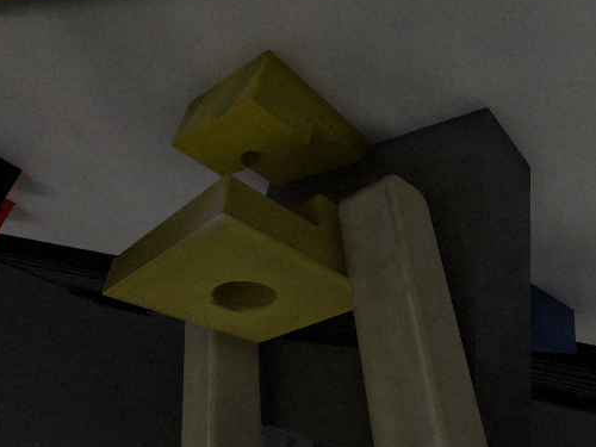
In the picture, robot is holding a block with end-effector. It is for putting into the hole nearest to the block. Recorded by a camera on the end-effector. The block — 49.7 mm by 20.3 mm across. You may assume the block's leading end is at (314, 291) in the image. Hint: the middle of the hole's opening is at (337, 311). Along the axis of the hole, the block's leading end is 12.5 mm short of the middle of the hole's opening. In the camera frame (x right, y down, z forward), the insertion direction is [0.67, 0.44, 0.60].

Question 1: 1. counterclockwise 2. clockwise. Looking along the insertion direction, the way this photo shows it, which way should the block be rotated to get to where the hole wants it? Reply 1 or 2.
2
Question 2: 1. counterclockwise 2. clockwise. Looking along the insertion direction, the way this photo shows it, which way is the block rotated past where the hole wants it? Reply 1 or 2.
1
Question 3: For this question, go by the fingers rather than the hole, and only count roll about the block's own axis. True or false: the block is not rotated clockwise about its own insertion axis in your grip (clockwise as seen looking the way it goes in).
True
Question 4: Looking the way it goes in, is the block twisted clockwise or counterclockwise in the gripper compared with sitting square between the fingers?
It's twisted counterclockwise in the gripper.
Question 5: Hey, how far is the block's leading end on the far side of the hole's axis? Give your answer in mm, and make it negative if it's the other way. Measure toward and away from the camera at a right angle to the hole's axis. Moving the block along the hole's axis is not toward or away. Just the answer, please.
0
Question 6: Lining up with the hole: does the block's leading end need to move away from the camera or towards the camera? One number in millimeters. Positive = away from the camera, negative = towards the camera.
0
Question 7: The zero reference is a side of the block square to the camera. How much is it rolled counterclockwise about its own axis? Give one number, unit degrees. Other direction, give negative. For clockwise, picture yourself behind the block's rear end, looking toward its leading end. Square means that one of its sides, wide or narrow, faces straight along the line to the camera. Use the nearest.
+35
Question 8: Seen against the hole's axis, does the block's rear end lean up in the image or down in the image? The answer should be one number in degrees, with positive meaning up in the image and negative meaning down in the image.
0
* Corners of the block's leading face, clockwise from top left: (263, 286), (378, 232), (386, 298), (258, 344)
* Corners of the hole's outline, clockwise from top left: (293, 281), (410, 276), (400, 352), (278, 339)
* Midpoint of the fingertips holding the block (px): (288, 236)
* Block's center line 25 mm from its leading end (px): (250, 262)
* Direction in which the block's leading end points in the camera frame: [0.68, 0.43, 0.59]
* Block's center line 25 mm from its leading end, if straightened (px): (251, 261)
